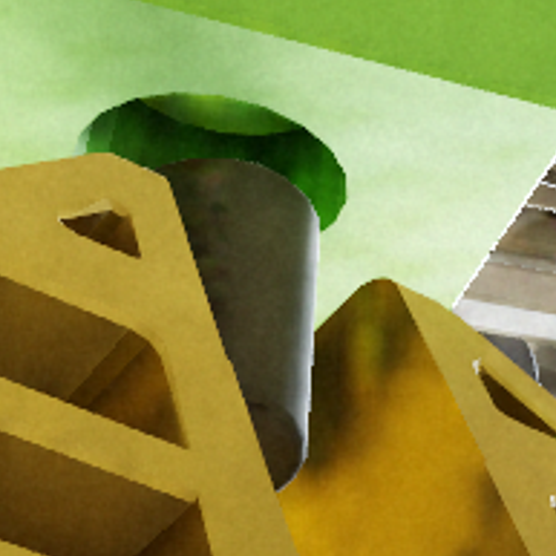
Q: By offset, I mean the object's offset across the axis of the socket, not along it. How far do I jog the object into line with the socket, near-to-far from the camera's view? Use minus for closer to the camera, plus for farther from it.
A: +1 mm
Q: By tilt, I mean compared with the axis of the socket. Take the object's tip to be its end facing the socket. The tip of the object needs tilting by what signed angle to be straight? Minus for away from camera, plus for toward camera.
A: +9°
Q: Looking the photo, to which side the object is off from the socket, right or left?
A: Right
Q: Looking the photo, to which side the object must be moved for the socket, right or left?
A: Left
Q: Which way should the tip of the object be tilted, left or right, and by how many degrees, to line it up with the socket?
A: Right, 4 degrees
